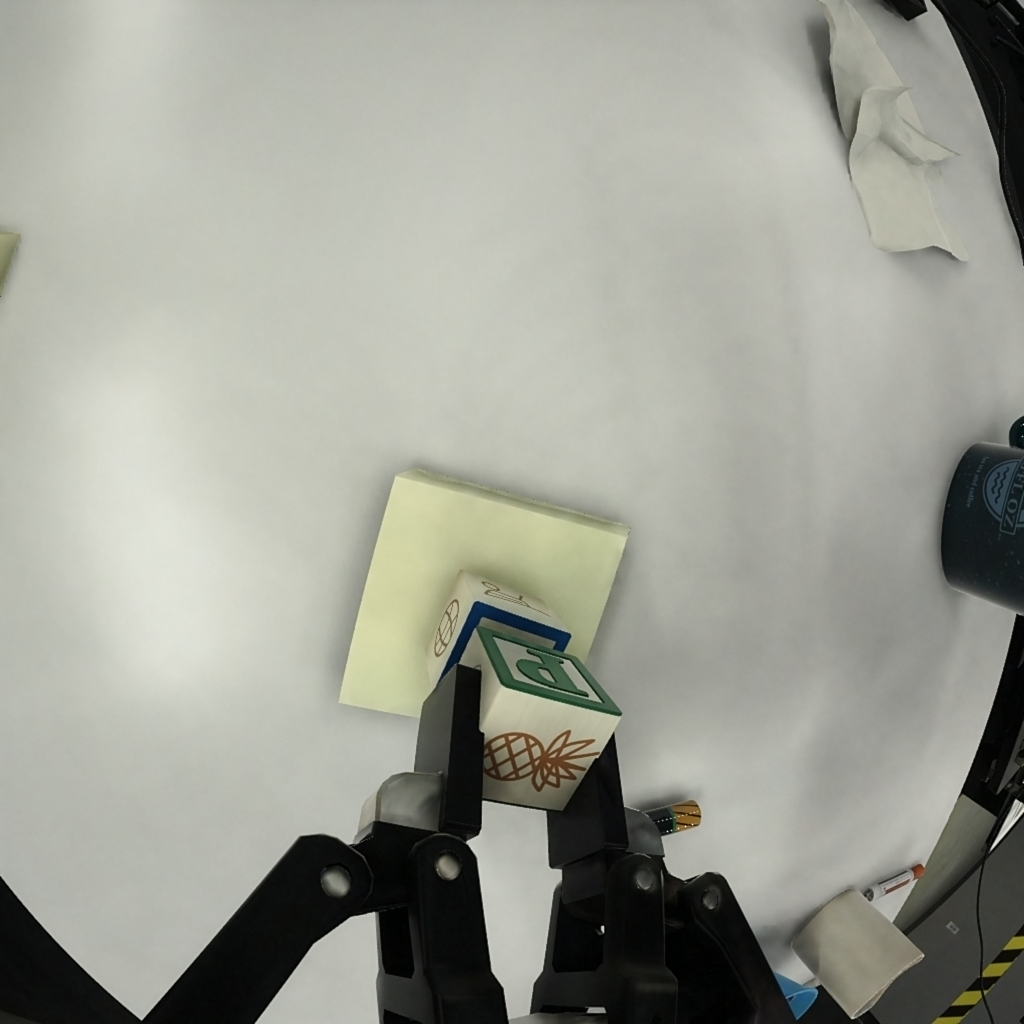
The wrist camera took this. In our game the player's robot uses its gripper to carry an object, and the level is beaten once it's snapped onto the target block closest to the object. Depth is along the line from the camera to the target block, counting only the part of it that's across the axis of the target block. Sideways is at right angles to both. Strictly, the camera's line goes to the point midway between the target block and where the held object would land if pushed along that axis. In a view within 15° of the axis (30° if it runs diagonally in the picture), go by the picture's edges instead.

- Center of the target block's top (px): (503, 665)
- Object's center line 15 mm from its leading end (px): (519, 720)
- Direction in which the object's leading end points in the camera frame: [-0.24, -0.19, 0.95]
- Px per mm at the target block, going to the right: 3.7
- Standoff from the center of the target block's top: 6.4 mm
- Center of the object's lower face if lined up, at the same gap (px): (508, 677)
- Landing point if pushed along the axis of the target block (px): (499, 678)
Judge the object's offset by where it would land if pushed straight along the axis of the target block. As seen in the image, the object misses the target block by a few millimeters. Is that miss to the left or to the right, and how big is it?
To the left, 2.2 mm
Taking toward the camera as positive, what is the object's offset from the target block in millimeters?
-3.0 mm
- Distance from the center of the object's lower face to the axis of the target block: 3.8 mm
